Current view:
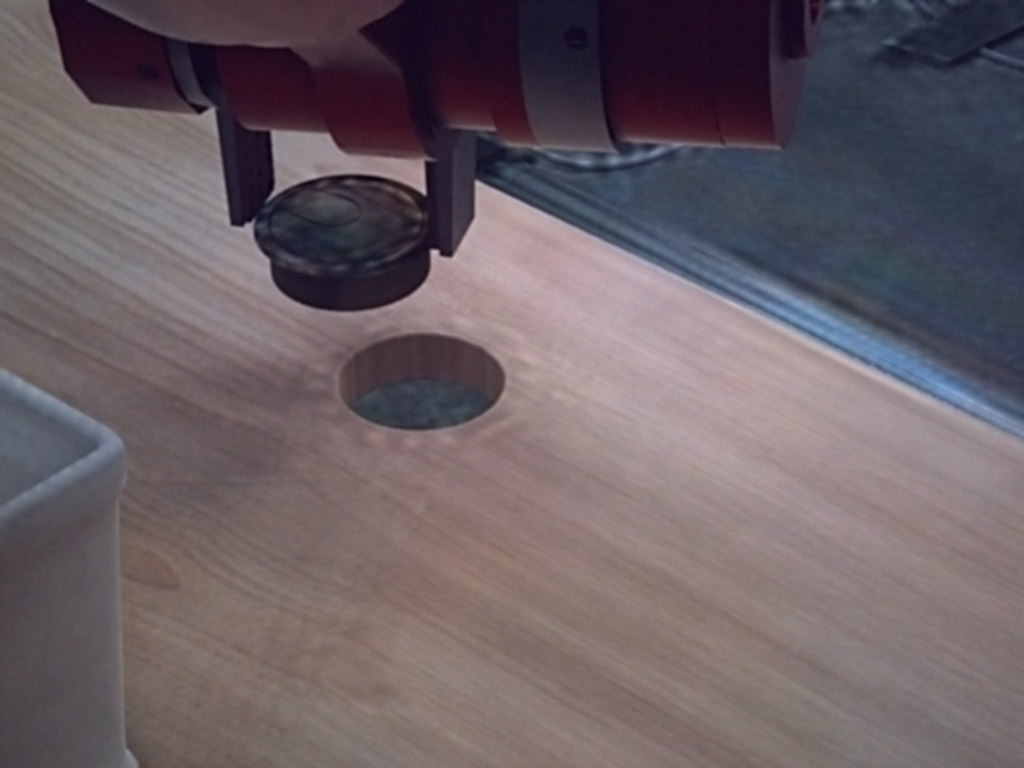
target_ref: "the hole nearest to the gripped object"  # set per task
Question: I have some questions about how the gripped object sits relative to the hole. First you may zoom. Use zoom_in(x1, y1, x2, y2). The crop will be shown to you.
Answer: zoom_in(0, 0, 550, 550)
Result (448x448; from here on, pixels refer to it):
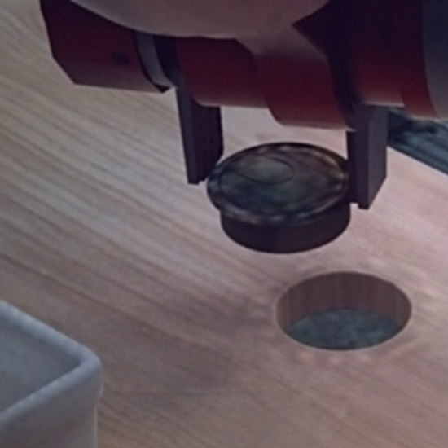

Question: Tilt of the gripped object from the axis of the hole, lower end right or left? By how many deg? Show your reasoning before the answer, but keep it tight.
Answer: Lower end at (285, 218)
10 mm back along its center line: (284, 192)
If it were straight, that would be at (284, 192)
The difference has a component of 0.4 px left
At about 3.11 px/mm, that's 0.4 / 3.11 = 0.1 mm
Its rear end leans asin(0.1 / 10) = 1° that way, so its lower end points right
So: 1 degree right

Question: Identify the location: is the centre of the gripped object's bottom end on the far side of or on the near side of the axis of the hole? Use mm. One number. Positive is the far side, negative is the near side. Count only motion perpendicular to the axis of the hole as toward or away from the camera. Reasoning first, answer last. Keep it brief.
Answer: Lower end at (285, 218), hole at (343, 309)
Gap along the axis ≈ 31.7 mm
Pushed straight in, it lands at (289, 298)
Its miss has a component of 13.7 px to the far side
Scale that way ≈ 1.75 px/mm
Offset = 13.7 / 1.75 = 7.8 mm
So: 7.8

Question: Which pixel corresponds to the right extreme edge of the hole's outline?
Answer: (411, 307)

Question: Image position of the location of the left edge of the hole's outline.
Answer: (274, 312)

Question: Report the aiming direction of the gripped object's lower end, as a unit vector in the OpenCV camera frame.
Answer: [0.02, 0.82, 0.58]
